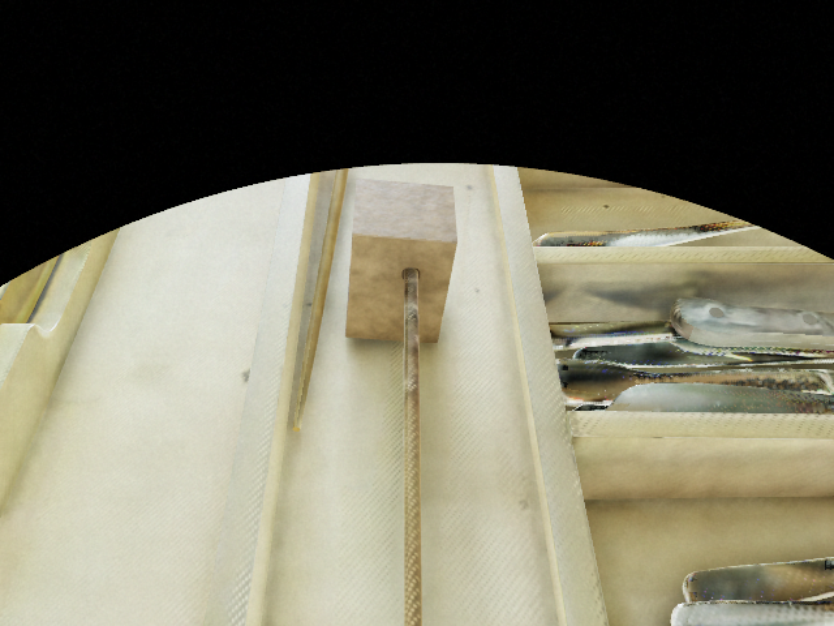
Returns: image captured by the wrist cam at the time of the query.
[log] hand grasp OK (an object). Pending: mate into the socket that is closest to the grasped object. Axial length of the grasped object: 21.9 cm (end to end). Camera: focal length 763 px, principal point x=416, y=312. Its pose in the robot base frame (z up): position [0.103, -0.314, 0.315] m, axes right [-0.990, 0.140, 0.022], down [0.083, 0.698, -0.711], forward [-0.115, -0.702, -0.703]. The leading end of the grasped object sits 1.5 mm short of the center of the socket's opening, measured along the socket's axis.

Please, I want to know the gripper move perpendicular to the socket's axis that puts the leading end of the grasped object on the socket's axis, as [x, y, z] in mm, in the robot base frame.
[0.0, 0.0, -2.8]
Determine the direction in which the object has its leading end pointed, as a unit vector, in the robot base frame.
[-0.13, -0.99, -0.01]
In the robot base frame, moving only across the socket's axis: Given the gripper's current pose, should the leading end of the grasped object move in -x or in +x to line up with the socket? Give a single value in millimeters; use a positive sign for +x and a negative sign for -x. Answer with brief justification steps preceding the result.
Move right ≈ 0.0 mm, along [-0.99, 0.13, 0.02]
Move away from the camera ≈ 2.8 mm, along [-0.02, 0.00, -1.00]
x: 0.0 × -0.99 + 2.8 × -0.02 = -0.1 mm
=> -0.1
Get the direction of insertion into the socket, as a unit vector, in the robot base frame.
[-0.13, -0.99, 0.00]
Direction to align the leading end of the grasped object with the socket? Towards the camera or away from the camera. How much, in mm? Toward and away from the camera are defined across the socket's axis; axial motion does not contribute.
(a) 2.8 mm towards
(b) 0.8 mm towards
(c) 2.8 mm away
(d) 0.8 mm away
c
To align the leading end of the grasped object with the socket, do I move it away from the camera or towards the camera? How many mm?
2.8 mm away
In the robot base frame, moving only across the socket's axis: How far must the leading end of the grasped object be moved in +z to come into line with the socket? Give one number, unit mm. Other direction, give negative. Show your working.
Move right ≈ 0.0 mm, along [-0.99, 0.13, 0.02]
Move away from the camera ≈ 2.8 mm, along [-0.02, 0.00, -1.00]
z: 0.0 × 0.02 + 2.8 × -1.0 = -2.8 mm
=> -2.8
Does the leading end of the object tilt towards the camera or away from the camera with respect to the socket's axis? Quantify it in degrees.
1 degree away
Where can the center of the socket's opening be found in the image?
x=410, y=274
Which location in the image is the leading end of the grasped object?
x=410, y=271
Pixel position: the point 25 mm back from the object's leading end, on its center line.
x=411, y=317
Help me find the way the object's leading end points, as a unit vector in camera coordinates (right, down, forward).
[-0.01, -0.69, 0.72]
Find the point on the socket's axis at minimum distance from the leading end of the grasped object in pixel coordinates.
x=410, y=277
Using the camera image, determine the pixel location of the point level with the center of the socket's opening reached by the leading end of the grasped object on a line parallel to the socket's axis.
x=410, y=269
